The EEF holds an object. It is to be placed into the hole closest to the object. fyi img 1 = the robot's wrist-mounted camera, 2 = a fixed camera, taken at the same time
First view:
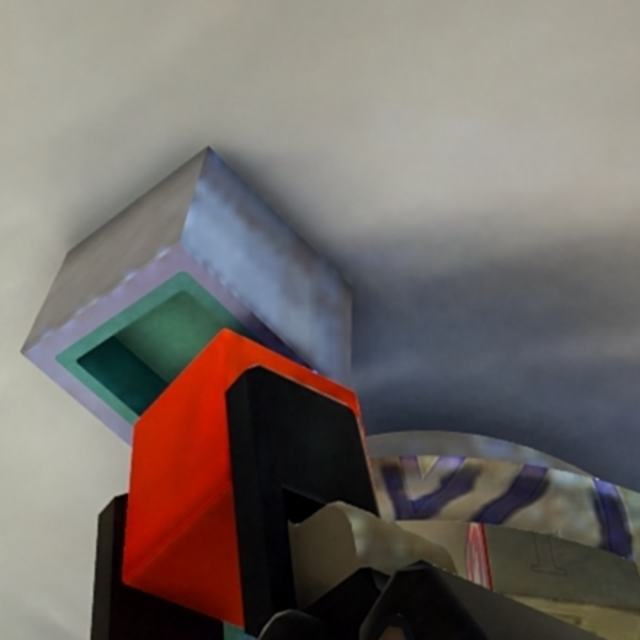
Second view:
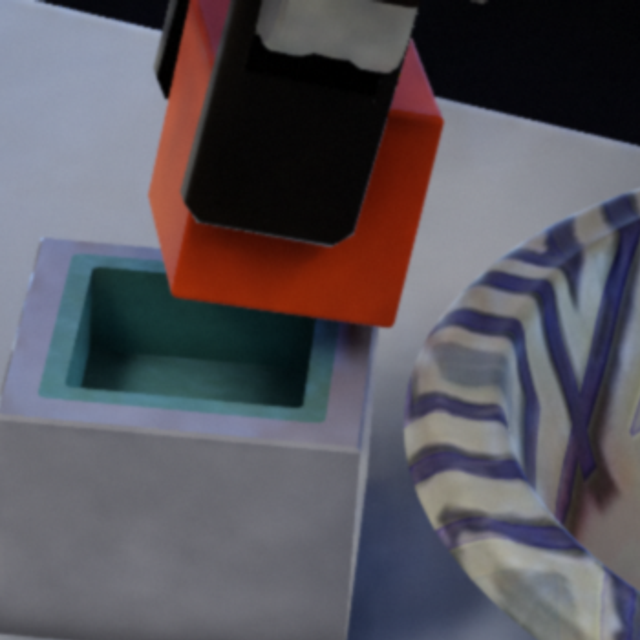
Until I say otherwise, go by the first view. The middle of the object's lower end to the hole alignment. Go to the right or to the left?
left
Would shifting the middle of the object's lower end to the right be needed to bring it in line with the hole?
no
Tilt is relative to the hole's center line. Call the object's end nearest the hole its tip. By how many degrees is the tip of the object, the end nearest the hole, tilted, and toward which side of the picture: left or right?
10.5° to the left
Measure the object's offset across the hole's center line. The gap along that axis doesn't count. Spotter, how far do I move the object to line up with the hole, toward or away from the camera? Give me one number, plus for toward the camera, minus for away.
-2.3 mm
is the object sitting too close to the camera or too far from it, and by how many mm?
too close to the camera, 2.3 mm
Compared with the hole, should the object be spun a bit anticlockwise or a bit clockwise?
clockwise
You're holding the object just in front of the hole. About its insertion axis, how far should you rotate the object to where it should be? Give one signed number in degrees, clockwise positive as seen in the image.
+11.6°
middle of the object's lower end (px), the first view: [242, 407]
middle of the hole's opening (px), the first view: [182, 375]
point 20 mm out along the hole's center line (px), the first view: [161, 462]
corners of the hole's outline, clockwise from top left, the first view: [74, 360], [183, 288], [294, 390], [180, 452]
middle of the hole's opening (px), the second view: [195, 335]
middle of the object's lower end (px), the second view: [267, 263]
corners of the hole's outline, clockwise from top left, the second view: [92, 266], [320, 287], [302, 408], [64, 386]
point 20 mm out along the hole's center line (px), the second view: [202, 200]
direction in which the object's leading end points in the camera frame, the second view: [-0.20, 0.87, 0.45]
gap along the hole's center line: 6.3 mm
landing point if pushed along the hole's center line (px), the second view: [265, 305]
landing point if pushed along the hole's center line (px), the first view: [246, 381]
